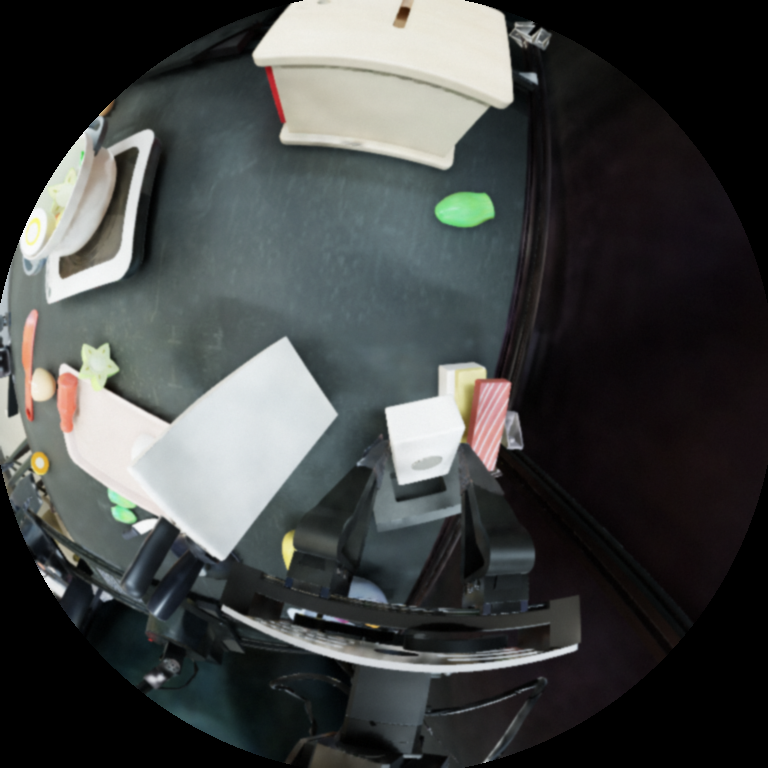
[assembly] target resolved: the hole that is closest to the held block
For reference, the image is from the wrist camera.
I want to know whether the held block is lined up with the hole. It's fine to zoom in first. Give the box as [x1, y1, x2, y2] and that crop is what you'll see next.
[320, 390, 490, 560]
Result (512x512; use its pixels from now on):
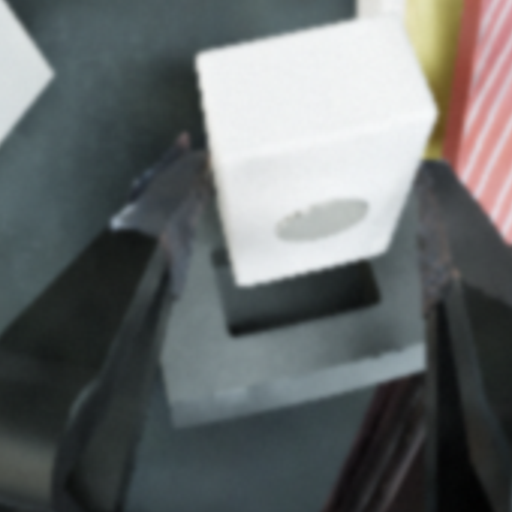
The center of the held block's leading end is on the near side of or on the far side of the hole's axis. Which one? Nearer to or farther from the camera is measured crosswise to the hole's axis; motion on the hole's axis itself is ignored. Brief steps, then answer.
Leading end at (302, 230), hole at (295, 277)
Gap along the axis ≈ 6.9 mm
Pushed straight in, it lands at (299, 240)
Its miss has a component of 36.7 px to the far side
Scale that way ≈ 3.74 px/mm
Offset = 36.7 / 3.74 = 9.8 mm
Answer: far side
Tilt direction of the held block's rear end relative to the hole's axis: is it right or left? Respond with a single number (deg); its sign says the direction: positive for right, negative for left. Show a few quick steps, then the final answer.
Leading end at (302, 230)
50 mm back along its center line: (311, 137)
If it were straight, that would be at (329, 126)
The difference has a component of 15.1 px left
At about 5.3 px/mm, that's 15.1 / 5.3 = 2.8 mm
Its rear end leans asin(2.8 / 50) = 3° that way, so its leading end points right
Answer: -3
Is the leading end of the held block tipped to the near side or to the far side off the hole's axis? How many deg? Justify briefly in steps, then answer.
If it were straight, the held block would be seen about 24° from end-on
It's seen about 20° from end-on
Its rear end leans 24 - 20 = 4° to the near side, so its leading end points to the far side
Answer: 4° to the far side
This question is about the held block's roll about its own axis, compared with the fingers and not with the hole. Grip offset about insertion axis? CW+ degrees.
-18°
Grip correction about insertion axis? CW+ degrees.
+18°
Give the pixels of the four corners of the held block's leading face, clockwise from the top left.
(218, 205), (362, 172), (387, 253), (237, 289)
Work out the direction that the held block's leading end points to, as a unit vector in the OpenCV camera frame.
[0.08, 0.61, 0.79]
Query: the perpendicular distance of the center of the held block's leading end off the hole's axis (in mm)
10.0
